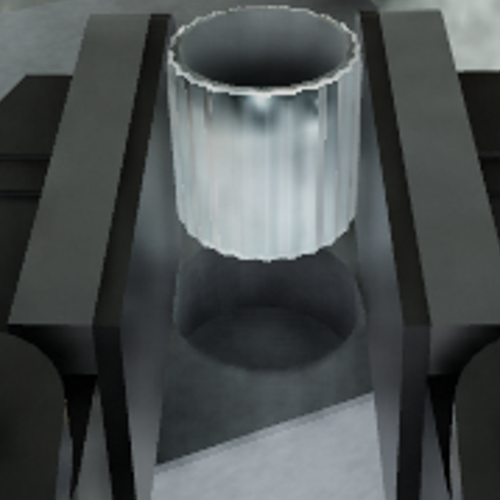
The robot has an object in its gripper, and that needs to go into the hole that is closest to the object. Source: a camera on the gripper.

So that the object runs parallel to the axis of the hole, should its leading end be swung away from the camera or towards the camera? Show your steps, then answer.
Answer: If it were straight, the object would be seen about 49° from end-on
It's seen about 55° from end-on
Its rear end leans 55 - 49 = 6° away from the camera, so its leading end points towards the camera
Final answer: away

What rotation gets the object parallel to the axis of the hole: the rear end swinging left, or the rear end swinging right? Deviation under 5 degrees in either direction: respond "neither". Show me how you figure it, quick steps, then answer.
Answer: Leading end at [266, 211]
10 mm back along its center line: [264, 109]
If it were straight, that would be at [266, 116]
The difference has a component of 2.3 px left
At about 12.26 px/mm, that's 2.3 / 12.26 = 0.2 mm
Its rear end leans asin(0.2 / 10) = 1° that way, so its leading end points right
Final answer: neither
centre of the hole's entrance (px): [264, 297]
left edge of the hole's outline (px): [169, 296]
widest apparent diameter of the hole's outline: 192 px
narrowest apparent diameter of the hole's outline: 139 px
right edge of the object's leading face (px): [357, 211]
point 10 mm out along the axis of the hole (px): [265, 210]

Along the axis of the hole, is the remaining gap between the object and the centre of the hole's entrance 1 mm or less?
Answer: no
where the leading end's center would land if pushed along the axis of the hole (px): [266, 296]
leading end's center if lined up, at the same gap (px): [265, 212]
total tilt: 6 degrees
